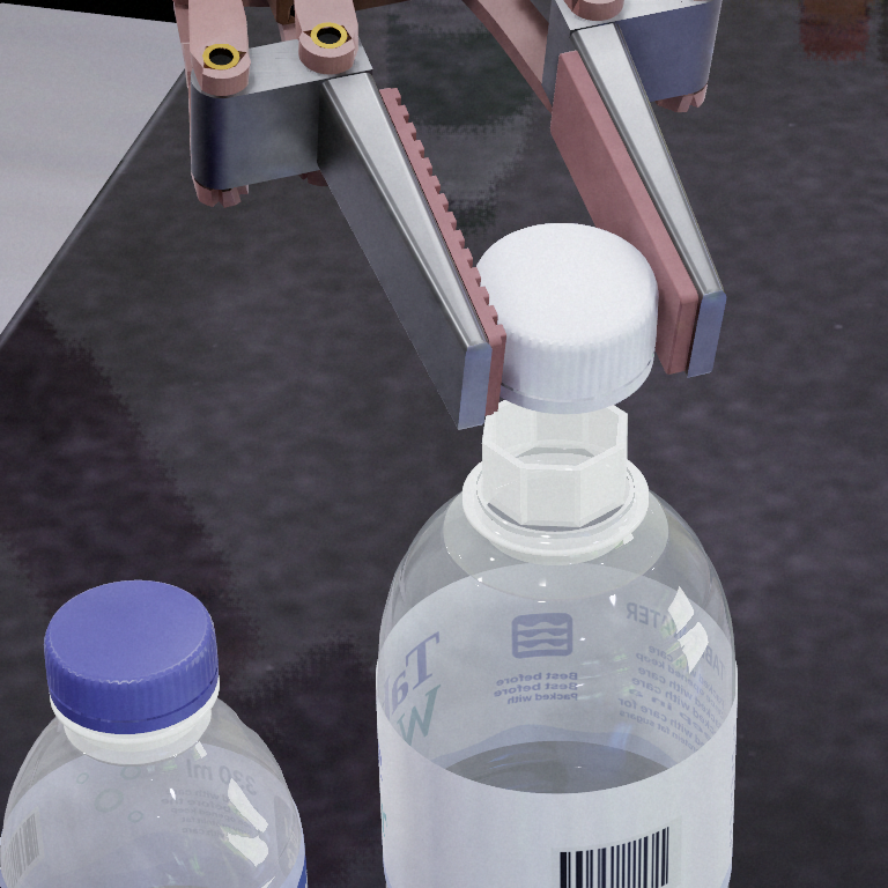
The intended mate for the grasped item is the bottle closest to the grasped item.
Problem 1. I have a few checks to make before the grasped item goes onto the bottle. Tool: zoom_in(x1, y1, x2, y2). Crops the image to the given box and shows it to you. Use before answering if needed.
zoom_in(430, 240, 770, 580)
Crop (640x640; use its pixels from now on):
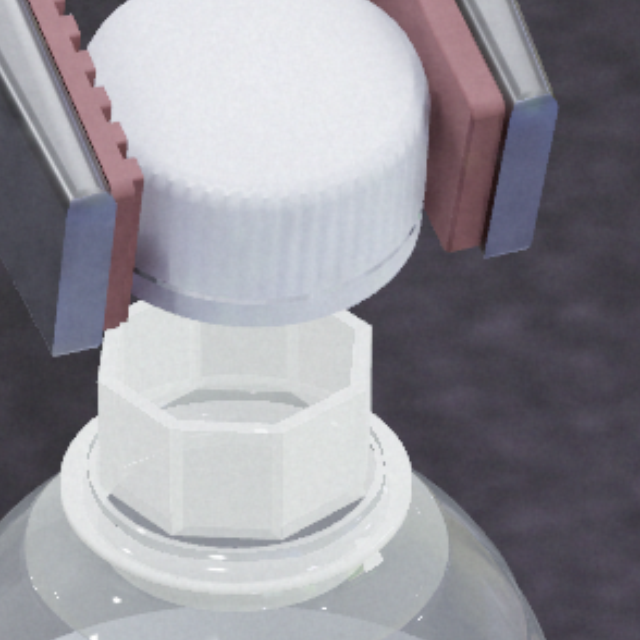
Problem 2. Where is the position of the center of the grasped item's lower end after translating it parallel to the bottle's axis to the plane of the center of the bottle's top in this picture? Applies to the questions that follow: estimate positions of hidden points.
(247, 339)
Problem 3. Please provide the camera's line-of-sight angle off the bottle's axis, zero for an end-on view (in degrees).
55°
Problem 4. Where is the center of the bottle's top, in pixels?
(235, 352)
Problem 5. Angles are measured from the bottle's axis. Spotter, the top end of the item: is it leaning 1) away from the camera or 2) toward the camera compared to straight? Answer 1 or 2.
2
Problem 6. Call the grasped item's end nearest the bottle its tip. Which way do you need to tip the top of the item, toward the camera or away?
away
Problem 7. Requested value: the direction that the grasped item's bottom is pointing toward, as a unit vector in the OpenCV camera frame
[-0.02, 0.71, 0.71]
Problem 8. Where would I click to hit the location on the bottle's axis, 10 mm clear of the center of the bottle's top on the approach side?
(234, 258)
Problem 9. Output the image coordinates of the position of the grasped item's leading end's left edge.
(71, 199)
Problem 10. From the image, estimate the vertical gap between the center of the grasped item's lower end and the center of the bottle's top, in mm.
14.2 mm
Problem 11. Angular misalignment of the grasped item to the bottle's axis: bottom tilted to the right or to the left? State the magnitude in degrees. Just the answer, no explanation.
Left, 3°
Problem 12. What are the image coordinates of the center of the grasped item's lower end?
(246, 204)
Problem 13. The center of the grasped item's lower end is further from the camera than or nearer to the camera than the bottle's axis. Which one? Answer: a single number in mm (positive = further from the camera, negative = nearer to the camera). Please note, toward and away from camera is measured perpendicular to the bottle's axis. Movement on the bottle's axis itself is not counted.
2.1
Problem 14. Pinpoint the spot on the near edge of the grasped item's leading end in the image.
(245, 327)
